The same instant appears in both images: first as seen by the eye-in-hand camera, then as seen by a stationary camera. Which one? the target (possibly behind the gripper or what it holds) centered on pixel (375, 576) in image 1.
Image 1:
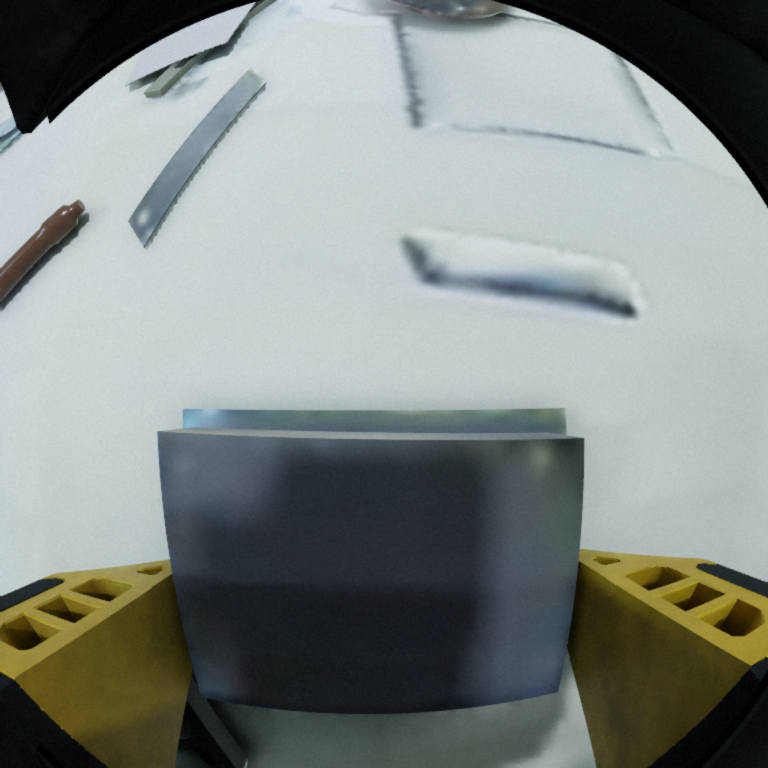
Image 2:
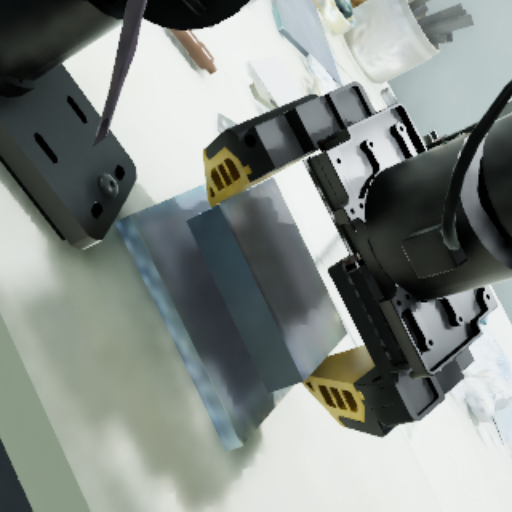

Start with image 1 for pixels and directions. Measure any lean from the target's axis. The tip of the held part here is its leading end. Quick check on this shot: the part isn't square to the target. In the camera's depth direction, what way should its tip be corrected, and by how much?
Away from the camera, 4°
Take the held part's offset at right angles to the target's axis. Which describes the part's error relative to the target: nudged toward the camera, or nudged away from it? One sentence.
It's nudged toward the camera.
